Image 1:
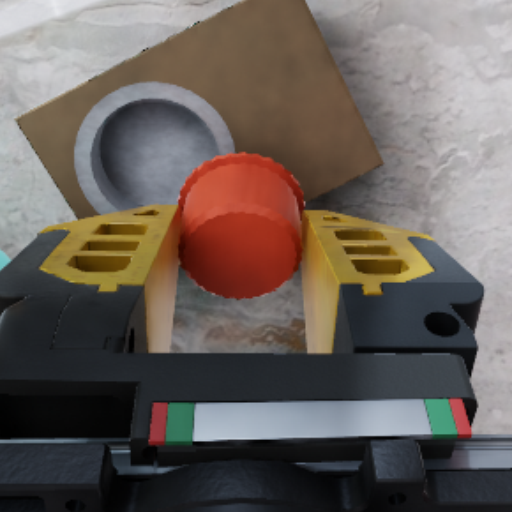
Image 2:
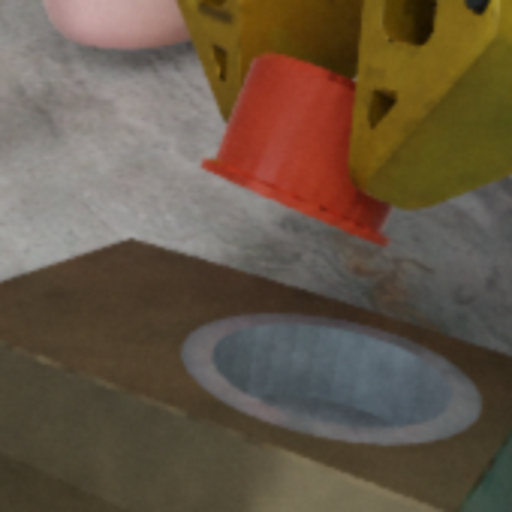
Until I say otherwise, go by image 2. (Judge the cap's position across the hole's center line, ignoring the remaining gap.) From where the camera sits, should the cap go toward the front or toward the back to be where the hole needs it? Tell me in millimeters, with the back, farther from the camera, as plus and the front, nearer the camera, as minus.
-23.0 mm

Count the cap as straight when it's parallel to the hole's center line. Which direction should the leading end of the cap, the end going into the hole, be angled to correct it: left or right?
right

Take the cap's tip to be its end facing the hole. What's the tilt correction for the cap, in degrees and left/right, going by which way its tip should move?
13.8° right

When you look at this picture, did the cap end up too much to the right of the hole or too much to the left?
left

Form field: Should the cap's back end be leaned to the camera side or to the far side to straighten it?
The back end should be leaned 12.4° to the camera side.

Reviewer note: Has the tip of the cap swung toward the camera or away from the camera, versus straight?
The tip has swung 12.4° toward the camera.
